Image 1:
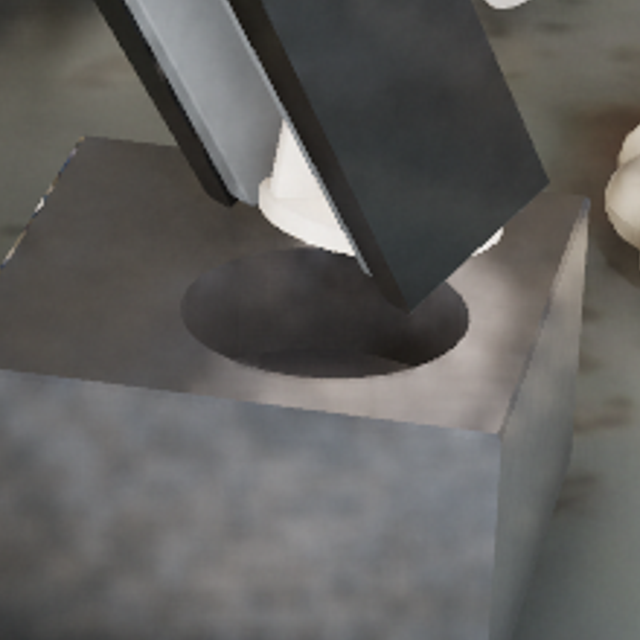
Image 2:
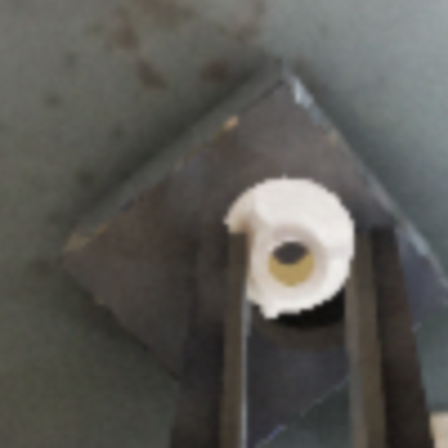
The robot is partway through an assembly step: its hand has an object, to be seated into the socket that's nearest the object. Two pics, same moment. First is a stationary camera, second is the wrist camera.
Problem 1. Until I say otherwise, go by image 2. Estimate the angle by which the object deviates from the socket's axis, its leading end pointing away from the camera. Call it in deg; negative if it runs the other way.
+7

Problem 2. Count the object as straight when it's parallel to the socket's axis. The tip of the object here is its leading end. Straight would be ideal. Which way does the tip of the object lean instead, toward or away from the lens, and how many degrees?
Away from the lens, 7°
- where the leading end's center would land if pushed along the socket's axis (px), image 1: [377, 267]
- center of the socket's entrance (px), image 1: [325, 311]
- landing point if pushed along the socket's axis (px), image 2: [287, 235]
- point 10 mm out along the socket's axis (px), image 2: [314, 305]

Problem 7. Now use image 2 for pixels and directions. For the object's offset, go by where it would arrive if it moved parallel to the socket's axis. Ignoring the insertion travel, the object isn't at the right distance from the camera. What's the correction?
Move it farther from the camera.

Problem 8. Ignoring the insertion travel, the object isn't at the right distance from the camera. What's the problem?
It's too close to the camera.
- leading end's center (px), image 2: [288, 244]
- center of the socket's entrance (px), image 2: [311, 286]
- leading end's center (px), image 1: [379, 217]
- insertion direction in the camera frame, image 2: [-0.15, -0.38, 0.91]
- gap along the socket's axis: 5.4 mm
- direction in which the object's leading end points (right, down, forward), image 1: [-0.13, 0.91, 0.39]
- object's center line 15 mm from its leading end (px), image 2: [290, 260]
